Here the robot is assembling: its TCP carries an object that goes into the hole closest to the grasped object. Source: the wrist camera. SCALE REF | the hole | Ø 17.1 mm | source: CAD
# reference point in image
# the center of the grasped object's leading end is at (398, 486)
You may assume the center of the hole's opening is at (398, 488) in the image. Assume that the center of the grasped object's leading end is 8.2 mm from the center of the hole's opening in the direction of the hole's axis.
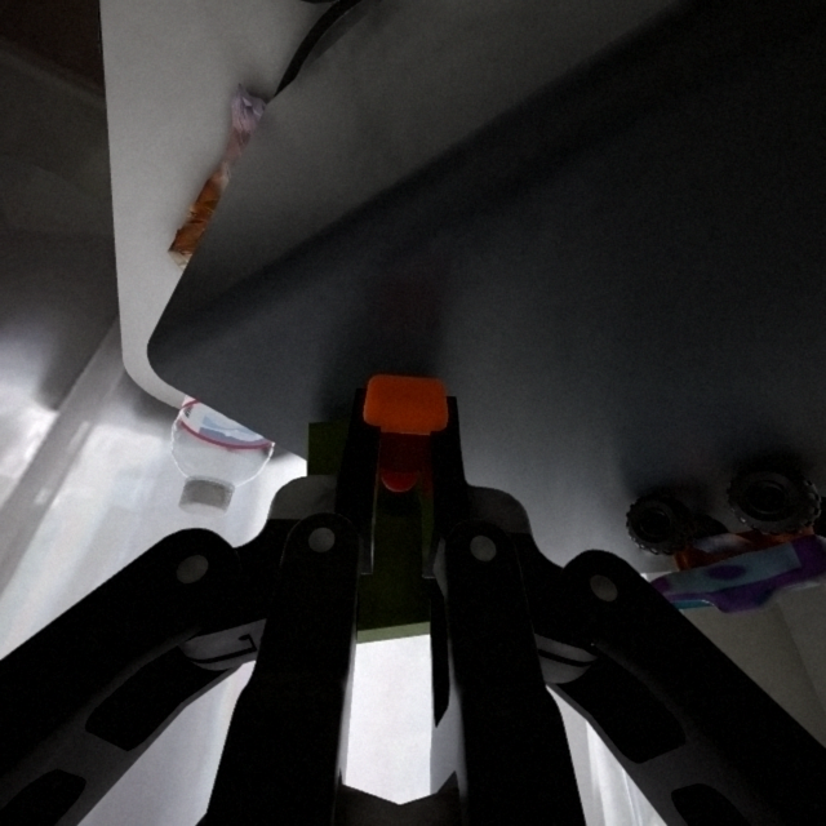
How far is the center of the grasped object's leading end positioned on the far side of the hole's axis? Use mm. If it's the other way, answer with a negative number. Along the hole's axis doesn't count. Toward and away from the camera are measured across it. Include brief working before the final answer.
Leading end at (398, 486), hole at (398, 488)
Gap along the axis ≈ 8.2 mm
Pushed straight in, it lands at (397, 497)
Its miss has a component of 9.4 px closer to the camera
Scale that way ≈ 3.23 px/mm
Offset = 9.4 / 3.23 = 2.9 mm
=> -2.9
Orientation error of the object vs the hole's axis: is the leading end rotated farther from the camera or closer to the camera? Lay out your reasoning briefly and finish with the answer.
Leading end at (398, 486)
30 mm back along its center line: (407, 393)
If it were straight, that would be at (404, 430)
The difference has a component of 42.1 px farther from the camera
At about 3.75 px/mm, that's 42.1 / 3.75 = 11.2 mm
Its back end leans asin(11.2 / 30) = 22° that way, so its leading end points closer to the camera
=> Closer
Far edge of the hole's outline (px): (401, 462)
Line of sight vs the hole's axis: 23°
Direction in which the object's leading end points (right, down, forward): [-0.09, 0.82, 0.57]
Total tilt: 22°
